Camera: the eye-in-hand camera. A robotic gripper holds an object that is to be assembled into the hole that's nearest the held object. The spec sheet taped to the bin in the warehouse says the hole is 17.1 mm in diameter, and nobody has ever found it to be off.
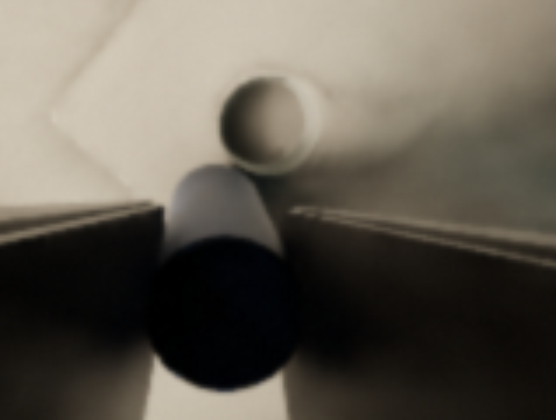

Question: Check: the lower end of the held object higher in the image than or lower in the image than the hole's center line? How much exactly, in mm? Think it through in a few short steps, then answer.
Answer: Leading end at [215, 207], hole at [269, 125]
Gap along the axis ≈ 1.2 mm
Pushed straight in, it lands at [214, 206]
Its miss has a component of 80.5 px down in the image
Scale that way ≈ 5.65 px/mm
Offset = 80.5 / 5.65 = 14.2 mm
Final answer: 14.2 mm lower
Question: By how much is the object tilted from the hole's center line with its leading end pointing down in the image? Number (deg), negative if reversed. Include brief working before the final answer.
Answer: Leading end at [215, 207]
30 mm back along its center line: [219, 258]
If it were straight, that would be at [222, 255]
The difference has a component of 2.9 px down in the image
At about 7.75 px/mm, that's 2.9 / 7.75 = 0.4 mm
Its rear end leans asin(0.4 / 30) = 1° that way, so its leading end points up in the image
Final answer: -1
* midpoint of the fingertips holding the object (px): [215, 235]
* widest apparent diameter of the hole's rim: 99 px
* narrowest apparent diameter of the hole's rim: 97 px
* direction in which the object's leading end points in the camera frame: [0.00, -0.11, 0.99]
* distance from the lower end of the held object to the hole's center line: 17.1 mm
